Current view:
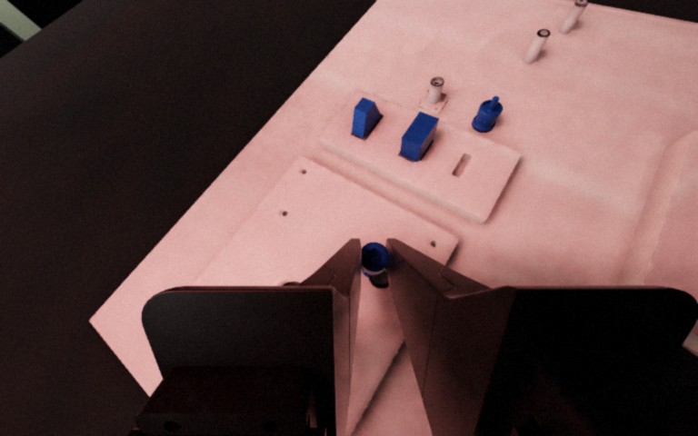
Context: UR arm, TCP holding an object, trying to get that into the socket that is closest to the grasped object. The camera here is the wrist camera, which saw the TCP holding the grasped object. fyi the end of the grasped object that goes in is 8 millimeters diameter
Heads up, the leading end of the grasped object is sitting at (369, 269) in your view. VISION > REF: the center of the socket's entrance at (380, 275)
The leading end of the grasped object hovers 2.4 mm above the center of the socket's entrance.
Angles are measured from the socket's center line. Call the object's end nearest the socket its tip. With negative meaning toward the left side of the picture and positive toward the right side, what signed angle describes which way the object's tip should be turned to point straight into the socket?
+8°
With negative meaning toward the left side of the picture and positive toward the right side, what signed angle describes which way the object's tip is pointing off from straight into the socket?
-8°
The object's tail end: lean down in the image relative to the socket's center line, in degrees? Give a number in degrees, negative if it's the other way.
-1
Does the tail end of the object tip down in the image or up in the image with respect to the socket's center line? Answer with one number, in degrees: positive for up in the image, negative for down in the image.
1
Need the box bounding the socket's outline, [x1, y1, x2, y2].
[372, 267, 389, 284]
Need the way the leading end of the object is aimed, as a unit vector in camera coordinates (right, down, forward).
[0.00, 0.38, 0.92]
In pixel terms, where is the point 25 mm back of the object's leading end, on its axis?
(373, 258)
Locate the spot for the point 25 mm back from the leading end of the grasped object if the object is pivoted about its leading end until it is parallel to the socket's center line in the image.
(365, 258)
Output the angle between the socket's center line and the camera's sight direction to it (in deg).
9°
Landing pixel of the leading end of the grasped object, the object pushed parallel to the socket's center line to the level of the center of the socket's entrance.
(369, 270)
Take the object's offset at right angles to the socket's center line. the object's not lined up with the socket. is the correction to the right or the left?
to the right
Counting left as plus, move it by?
-6 mm
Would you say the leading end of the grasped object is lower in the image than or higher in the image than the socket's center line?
Higher
